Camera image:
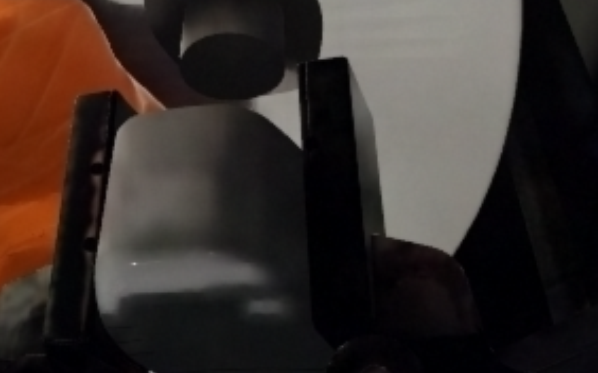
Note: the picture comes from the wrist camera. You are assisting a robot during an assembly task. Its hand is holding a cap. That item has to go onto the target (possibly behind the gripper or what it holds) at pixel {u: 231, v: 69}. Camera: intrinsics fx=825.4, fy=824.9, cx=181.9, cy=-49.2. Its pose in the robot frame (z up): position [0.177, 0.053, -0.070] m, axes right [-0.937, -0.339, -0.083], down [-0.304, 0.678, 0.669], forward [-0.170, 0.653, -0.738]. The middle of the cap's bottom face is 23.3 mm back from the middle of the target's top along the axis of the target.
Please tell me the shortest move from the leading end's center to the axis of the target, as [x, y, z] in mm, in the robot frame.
[0.6, -1.4, 0.0]
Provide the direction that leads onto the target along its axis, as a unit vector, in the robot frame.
[0.00, 0.00, -1.00]
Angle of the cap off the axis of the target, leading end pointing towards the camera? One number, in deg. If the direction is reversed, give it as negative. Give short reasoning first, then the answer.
If it were straight, the cap would be seen about 59° from end-on
It's seen about 60° from end-on
Its tail end leans 60 - 59 = 1° further from the camera, so its leading end points nearer to the camera
=> 1
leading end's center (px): x=225, y=196
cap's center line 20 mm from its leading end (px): x=218, y=331
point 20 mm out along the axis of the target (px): x=226, y=171
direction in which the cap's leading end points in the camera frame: [0.09, -0.68, 0.73]
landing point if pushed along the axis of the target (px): x=232, y=75
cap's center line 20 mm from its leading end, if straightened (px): x=219, y=330
